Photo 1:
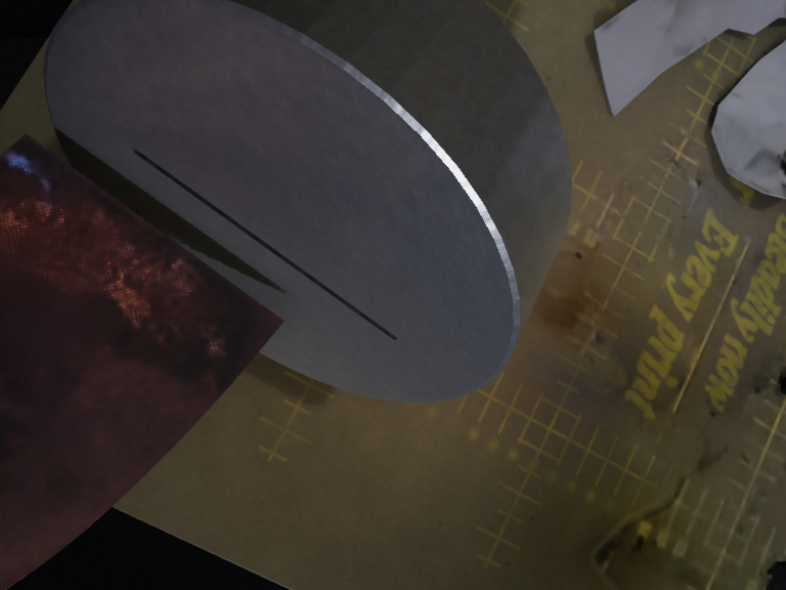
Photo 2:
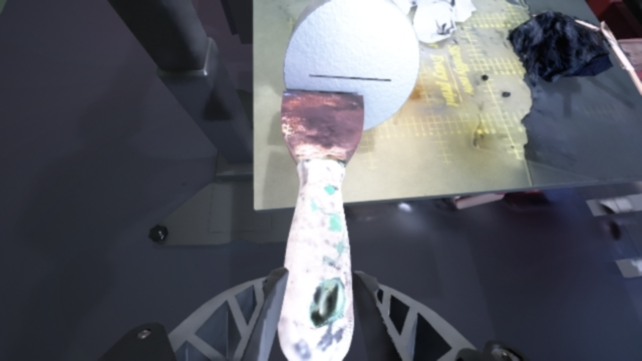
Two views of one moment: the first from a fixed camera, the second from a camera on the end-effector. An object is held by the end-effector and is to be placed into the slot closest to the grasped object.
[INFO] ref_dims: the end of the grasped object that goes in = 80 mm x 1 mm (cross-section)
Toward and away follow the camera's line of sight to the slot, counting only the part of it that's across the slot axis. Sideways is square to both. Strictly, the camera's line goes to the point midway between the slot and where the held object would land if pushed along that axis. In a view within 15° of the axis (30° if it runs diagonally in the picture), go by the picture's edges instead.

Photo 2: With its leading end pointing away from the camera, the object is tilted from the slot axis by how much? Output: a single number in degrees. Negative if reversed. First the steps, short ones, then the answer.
If it were straight, the object would be seen about 27° from end-on
It's seen about 28° from end-on
Its back end leans 28 - 27 = 1° further from the camera, so its leading end points nearer to the camera
Answer: -1
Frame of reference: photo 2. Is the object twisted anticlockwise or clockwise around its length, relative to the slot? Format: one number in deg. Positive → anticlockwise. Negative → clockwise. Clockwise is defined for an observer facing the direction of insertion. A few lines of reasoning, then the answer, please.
Across its leading end, its midline runs from [283, 90] to [363, 95]
Matched to the slot, that would run from [283, 90] to [363, 95]
So it's rolled about 0°
Answer: 0
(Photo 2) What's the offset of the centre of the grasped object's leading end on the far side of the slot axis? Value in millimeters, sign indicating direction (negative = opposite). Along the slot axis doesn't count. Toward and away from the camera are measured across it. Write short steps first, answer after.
Photo 2: leading end at [323, 93], slot at [350, 78]
Photo 1: leading end at [159, 230], slot at [269, 247]
Let g be the gap along the axis, d the offset away from photo 2's camera, and s the offset to the right in photo 2
s ≈ -27.9 mm
In photo 2 it looks 7.3 mm out along the axis: 0.41 g + 0.9 d + 0.12 s = 7.3
In photo 1 it looks 13.8 mm out along the axis: 0.87 g + 0.47 d - 0.13 s = 13.8
Solving: g = 7.0 mm, d = 8.6 mm
Answer: 8.6
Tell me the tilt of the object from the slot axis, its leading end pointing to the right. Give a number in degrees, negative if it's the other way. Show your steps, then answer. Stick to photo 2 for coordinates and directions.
Leading end at [323, 93]
50 mm back along its center line: [322, 122]
If it were straight, that would be at [323, 121]
The difference has a component of 0.9 px to the left
At about 1.17 px/mm, that's 0.9 / 1.17 = 0.8 mm
Its back end leans asin(0.8 / 50) = 1° that way, so its leading end points to the right
Answer: 1
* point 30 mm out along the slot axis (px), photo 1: [198, 337]
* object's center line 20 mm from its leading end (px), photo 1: [106, 284]
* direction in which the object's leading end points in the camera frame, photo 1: [0.45, -0.72, 0.52]
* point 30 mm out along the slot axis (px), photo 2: [353, 92]
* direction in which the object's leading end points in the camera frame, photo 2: [0.02, -0.74, 0.67]
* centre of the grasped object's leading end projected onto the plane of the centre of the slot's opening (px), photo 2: [323, 89]
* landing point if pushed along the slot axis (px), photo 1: [176, 211]
